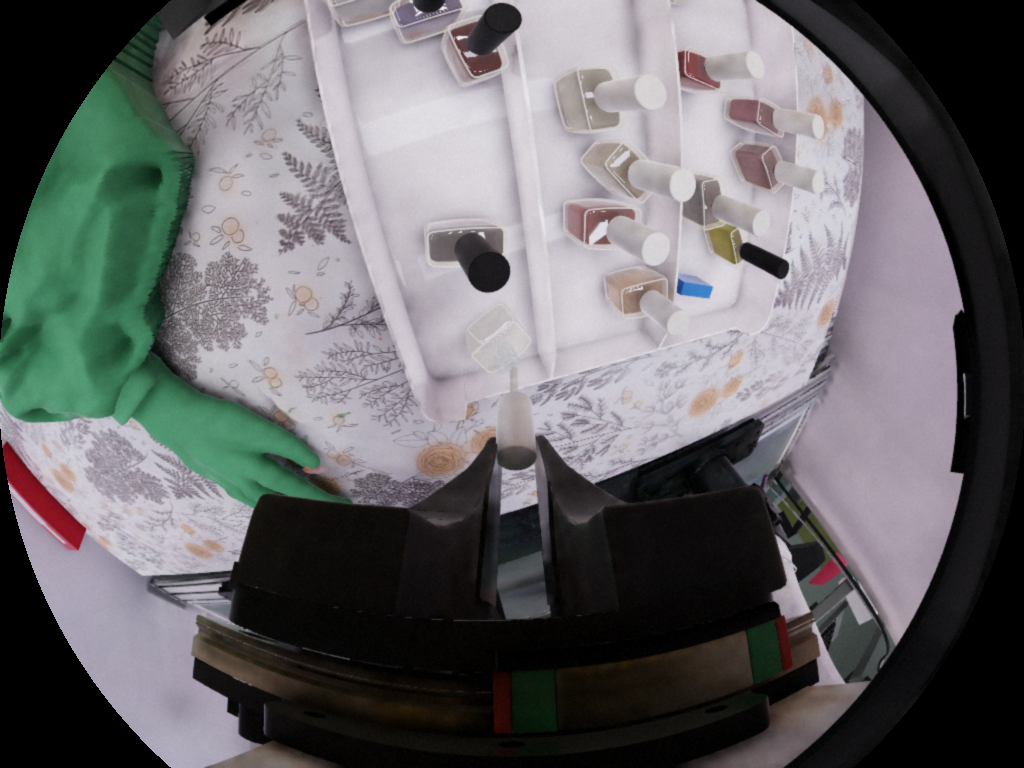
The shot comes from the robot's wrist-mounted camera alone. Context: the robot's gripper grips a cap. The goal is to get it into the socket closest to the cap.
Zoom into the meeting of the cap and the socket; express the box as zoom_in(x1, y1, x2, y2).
zoom_in(490, 330, 590, 430)
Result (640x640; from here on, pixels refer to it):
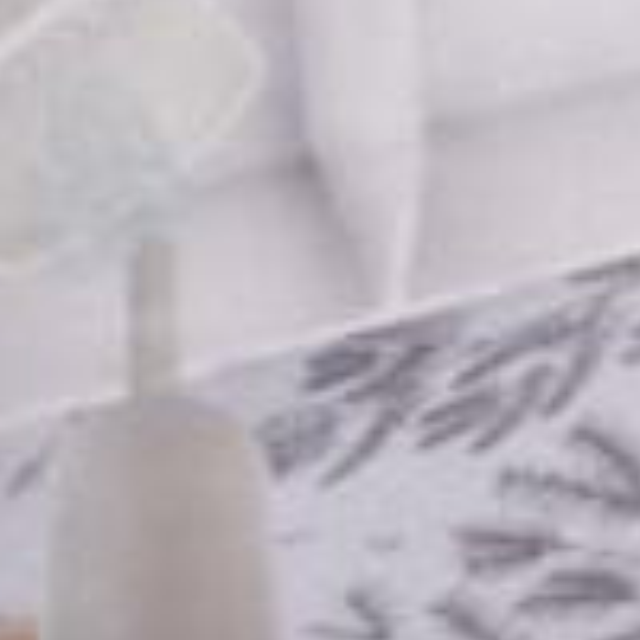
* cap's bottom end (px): (150, 241)
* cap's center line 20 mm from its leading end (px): (155, 410)
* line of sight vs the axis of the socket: 37°
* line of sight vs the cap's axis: 37°
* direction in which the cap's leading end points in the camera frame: [-0.01, -0.63, 0.77]
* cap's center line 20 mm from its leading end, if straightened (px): (223, 399)
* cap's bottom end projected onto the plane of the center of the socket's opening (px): (145, 229)
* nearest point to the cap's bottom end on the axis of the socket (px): (131, 241)

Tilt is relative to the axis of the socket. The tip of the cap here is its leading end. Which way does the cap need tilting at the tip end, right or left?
Left

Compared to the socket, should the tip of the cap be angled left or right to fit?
Left.

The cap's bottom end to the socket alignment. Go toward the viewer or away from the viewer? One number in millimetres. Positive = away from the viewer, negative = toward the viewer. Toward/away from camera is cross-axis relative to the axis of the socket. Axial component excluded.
-0.7
